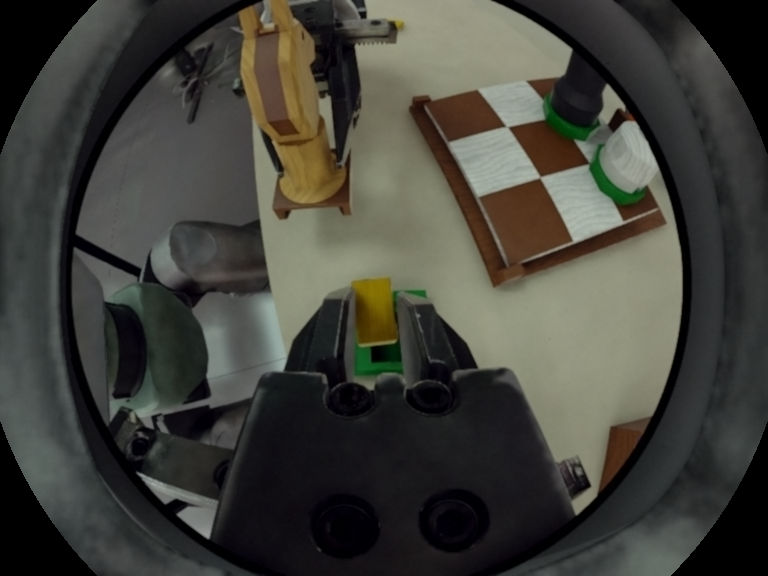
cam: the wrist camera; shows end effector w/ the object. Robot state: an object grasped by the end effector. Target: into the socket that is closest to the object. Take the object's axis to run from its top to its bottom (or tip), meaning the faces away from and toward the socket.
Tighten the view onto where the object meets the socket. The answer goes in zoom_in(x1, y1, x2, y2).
zoom_in(290, 240, 430, 380)
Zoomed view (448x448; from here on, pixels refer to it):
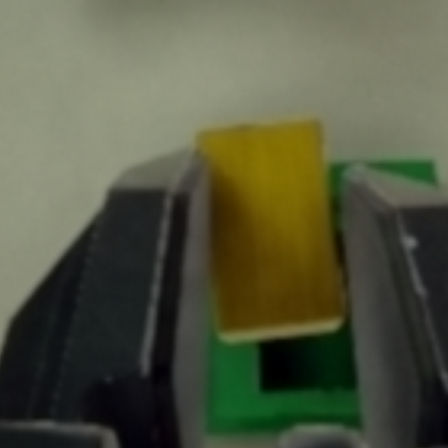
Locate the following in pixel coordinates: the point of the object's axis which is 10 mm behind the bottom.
(269, 229)
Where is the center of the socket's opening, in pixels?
(309, 302)
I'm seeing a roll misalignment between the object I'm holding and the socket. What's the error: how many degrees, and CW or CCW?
5.1° CCW
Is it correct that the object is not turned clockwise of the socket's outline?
Yes
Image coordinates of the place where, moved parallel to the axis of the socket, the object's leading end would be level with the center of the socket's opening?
(271, 258)
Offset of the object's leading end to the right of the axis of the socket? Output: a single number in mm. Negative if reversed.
-6
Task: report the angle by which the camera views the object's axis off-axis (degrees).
9.7
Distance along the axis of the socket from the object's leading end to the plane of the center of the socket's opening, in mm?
Can't tell exactly from nearly end-on: roughly 8 to 23 mm. A side view would settle it.
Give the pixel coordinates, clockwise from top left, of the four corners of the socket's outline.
(249, 215), (363, 211), (371, 389), (254, 394)
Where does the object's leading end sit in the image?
(269, 242)
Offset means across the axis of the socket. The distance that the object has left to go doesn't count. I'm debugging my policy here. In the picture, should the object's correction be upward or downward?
Downward
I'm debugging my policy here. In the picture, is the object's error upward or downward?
Upward
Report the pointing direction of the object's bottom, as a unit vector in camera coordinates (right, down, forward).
[-0.03, 0.27, 0.96]
